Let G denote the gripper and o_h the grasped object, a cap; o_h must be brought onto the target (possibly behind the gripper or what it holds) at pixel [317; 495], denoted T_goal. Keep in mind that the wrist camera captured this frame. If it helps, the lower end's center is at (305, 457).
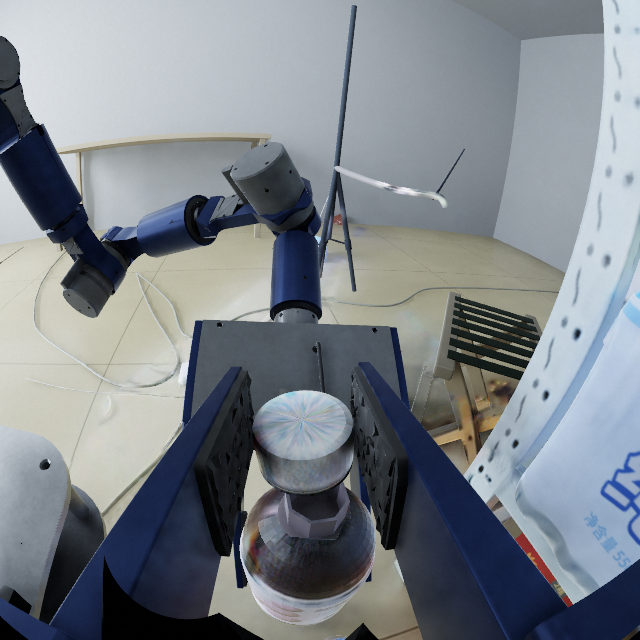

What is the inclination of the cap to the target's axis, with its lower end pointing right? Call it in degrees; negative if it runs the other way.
7

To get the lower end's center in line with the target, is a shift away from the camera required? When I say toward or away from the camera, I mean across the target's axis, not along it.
yes

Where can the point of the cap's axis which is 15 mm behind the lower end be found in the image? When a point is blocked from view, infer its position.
(302, 427)

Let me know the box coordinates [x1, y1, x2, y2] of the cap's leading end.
[259, 425, 352, 496]

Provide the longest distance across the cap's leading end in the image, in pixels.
94 px

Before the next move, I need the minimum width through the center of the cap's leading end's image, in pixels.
71 px

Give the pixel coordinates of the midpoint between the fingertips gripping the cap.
(301, 405)

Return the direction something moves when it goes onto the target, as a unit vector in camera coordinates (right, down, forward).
[-0.10, 0.88, 0.47]

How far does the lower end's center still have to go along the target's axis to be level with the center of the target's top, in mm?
27.1 mm

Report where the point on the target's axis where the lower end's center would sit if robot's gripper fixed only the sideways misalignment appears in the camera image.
(324, 456)

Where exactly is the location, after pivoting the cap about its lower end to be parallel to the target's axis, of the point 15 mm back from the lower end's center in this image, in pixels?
(308, 428)
